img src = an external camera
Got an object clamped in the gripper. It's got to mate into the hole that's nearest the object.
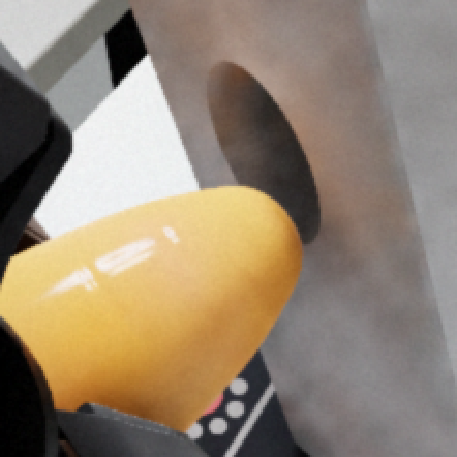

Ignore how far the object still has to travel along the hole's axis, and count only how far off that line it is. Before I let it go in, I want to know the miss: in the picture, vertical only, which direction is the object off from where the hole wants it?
Down
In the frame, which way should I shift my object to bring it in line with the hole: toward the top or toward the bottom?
top
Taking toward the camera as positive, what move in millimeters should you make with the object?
-5 mm
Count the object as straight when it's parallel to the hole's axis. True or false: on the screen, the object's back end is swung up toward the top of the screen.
False
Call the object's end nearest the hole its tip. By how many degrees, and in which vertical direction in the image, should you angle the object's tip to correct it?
7° down
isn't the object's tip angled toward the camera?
yes
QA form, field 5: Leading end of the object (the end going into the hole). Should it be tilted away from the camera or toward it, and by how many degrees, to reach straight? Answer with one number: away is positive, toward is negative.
10°
